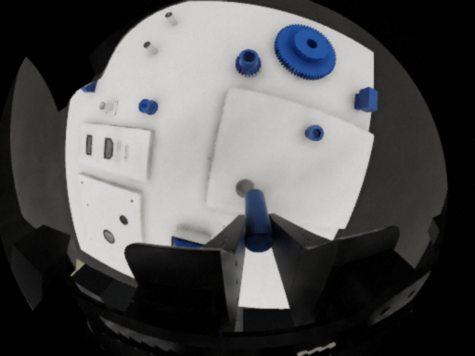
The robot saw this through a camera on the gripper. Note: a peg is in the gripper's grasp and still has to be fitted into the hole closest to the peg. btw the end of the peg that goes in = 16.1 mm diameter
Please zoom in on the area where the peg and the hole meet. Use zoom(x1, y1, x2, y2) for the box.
zoom(180, 140, 300, 260)
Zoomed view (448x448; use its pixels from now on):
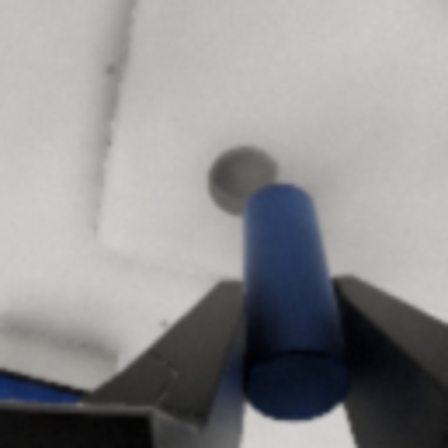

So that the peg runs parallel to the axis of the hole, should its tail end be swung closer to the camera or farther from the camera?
Closer

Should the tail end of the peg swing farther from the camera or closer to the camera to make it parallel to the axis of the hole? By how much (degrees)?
Closer, 11°

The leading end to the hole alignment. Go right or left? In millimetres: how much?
Left, 7 mm

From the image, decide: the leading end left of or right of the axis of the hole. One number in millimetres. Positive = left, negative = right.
-7

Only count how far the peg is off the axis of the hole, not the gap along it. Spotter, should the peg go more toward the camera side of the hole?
Yes

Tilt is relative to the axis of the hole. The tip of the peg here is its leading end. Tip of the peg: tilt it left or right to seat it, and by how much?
Left by 2°

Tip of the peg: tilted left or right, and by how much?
Right by 2°
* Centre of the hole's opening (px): (244, 182)
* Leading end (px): (279, 215)
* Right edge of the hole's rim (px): (281, 176)
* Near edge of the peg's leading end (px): (274, 182)
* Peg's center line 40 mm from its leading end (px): (292, 344)
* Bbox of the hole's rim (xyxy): [207, 146, 280, 216]
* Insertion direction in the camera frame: [0.02, -0.24, 0.97]
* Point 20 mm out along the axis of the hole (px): (246, 212)

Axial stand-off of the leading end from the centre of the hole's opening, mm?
Can't tell exactly from this far: about 0 to 15 mm. A closer look would settle it.
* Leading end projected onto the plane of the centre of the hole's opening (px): (275, 197)
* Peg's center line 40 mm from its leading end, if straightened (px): (299, 305)
